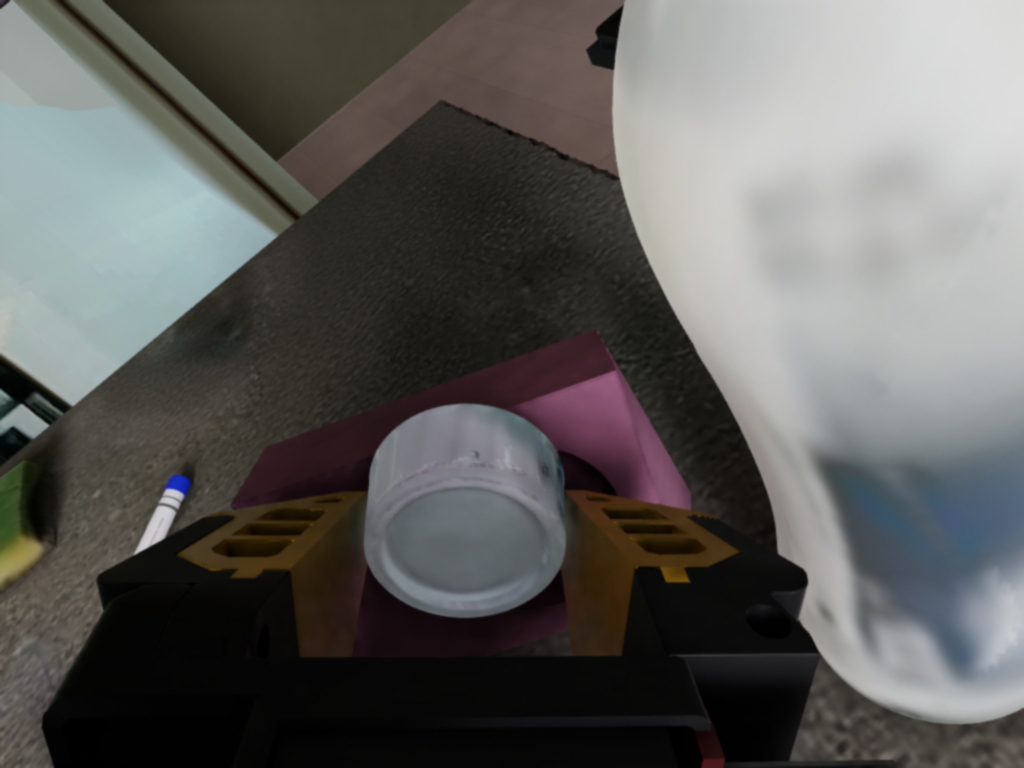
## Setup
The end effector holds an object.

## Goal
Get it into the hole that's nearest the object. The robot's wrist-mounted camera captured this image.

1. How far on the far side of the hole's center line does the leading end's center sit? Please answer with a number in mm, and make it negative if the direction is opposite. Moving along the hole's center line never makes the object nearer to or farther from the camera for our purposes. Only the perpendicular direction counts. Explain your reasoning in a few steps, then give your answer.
Leading end at (467, 482), hole at (527, 532)
Gap along the axis ≈ 6.8 mm
Pushed straight in, it lands at (468, 468)
Its miss has a component of 66.2 px towards the camera
Scale that way ≈ 3.39 px/mm
Offset = 66.2 / 3.39 = 19.5 mm
=> -19.5
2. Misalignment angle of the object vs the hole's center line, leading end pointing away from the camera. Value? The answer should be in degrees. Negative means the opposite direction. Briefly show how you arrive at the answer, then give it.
Leading end at (467, 482)
20 mm back along its center line: (465, 543)
If it were straight, that would be at (465, 531)
The difference has a component of 12.3 px away from the camera
At about 3.93 px/mm, that's 12.3 / 3.93 = 3.1 mm
Its tail end leans asin(3.1 / 20) = 9° that way, so its leading end points towards the camera
=> -9
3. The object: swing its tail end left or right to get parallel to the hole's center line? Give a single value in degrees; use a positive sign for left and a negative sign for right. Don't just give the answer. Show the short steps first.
Leading end at (467, 482)
20 mm back along its center line: (465, 543)
If it were straight, that would be at (465, 531)
The difference has a component of 0.9 px left
At about 4.7 px/mm, that's 0.9 / 4.7 = 0.2 mm
Its tail end leans asin(0.2 / 20) = 1° that way, so its leading end points right
=> -1
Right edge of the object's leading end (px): (563, 479)
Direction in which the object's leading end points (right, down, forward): [-0.03, -0.53, 0.85]
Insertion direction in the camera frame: [-0.04, -0.39, 0.92]
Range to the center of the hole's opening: 18.5 cm
